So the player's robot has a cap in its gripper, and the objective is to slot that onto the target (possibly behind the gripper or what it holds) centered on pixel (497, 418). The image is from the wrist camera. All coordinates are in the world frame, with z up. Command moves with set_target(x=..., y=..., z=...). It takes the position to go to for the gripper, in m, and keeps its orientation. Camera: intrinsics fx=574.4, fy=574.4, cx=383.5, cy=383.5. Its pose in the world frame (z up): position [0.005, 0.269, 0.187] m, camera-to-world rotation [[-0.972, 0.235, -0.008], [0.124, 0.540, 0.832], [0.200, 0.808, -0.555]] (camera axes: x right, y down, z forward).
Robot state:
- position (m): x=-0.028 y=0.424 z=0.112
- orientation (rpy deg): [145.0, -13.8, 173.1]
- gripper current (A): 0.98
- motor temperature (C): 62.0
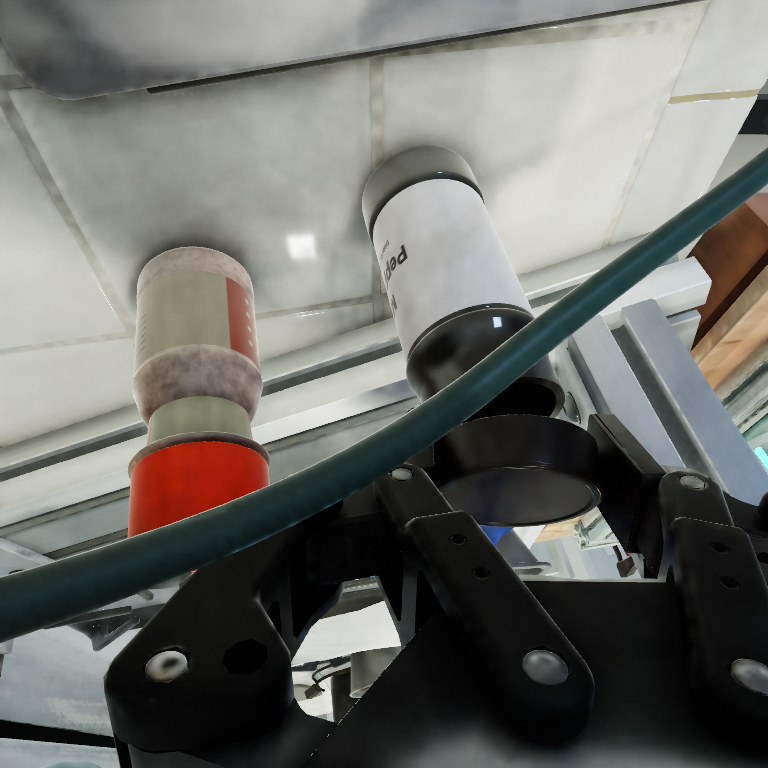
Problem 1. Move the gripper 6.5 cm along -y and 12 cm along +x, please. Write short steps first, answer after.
Now at x=-0.028 y=0.424 z=0.112
Move by x=0.120 y=-0.065 z=0.000
x: -0.028 + 0.120 = 0.092
y: 0.424 - 0.065 = 0.359
z: 0.112 + 0.000 = 0.112
=> set_target(x=0.092, y=0.359, z=0.112)

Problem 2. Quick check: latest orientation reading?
[145.0, -13.8, 173.1]
